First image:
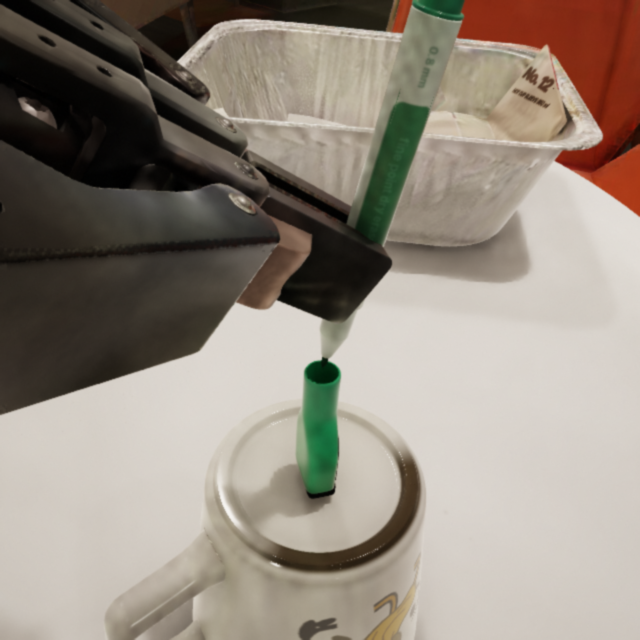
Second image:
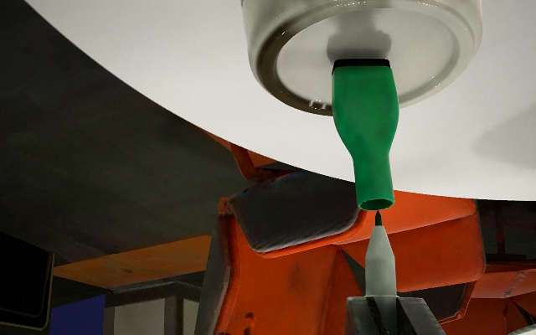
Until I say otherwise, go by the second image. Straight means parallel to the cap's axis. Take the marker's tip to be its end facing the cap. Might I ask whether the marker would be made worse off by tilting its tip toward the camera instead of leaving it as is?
Yes

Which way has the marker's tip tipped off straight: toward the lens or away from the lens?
Toward the lens, by 9.1°.

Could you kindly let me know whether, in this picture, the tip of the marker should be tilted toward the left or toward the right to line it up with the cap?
The tip should be tilted toward the left.
